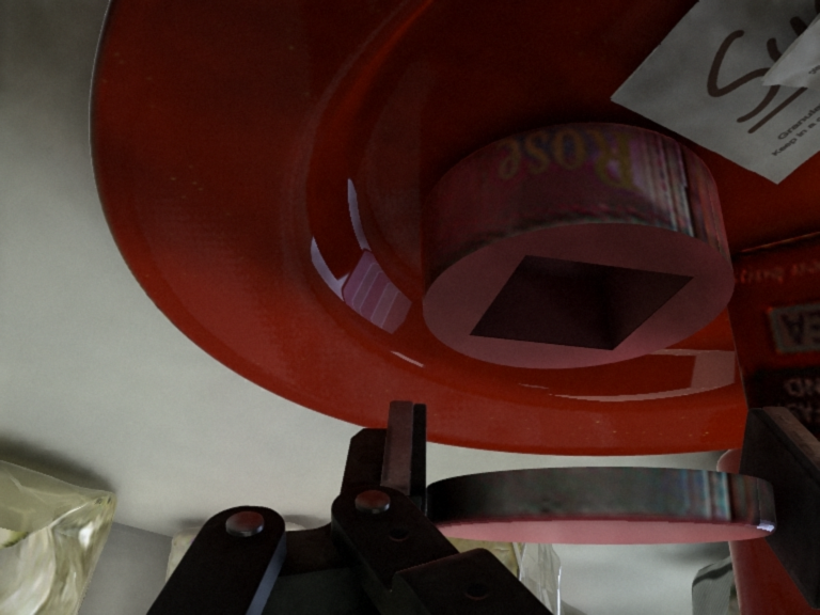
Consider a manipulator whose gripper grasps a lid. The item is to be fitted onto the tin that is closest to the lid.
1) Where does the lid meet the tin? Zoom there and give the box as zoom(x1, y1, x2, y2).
zoom(300, 105, 810, 615)
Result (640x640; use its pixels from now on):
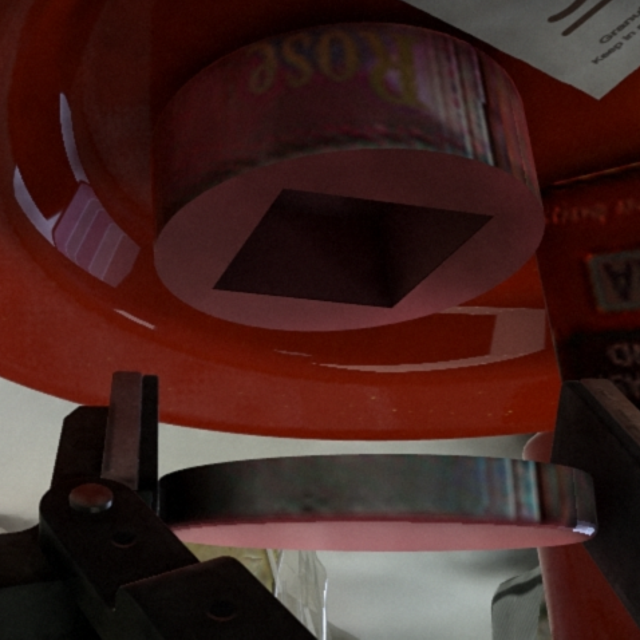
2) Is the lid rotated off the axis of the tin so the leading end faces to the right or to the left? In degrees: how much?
Right, 3 degrees
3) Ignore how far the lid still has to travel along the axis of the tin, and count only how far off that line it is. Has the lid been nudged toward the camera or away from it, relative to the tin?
Away from it
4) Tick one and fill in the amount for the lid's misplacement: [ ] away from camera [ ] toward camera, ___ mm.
Away from camera, 4 mm
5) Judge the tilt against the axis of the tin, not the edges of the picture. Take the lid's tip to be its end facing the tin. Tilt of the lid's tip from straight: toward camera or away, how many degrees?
Toward, 8°
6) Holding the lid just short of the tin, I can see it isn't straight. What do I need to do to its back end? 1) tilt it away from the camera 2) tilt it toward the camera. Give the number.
2
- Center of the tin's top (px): (343, 255)
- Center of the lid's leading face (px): (366, 484)
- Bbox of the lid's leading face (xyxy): [159, 453, 592, 505]
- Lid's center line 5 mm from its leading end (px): (367, 517)
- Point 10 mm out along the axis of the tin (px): (349, 307)
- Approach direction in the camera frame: [0.00, -0.88, 0.47]
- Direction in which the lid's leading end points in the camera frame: [0.02, -0.94, 0.34]
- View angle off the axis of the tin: 63 degrees
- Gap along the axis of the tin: 39 mm
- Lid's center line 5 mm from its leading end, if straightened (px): (369, 516)
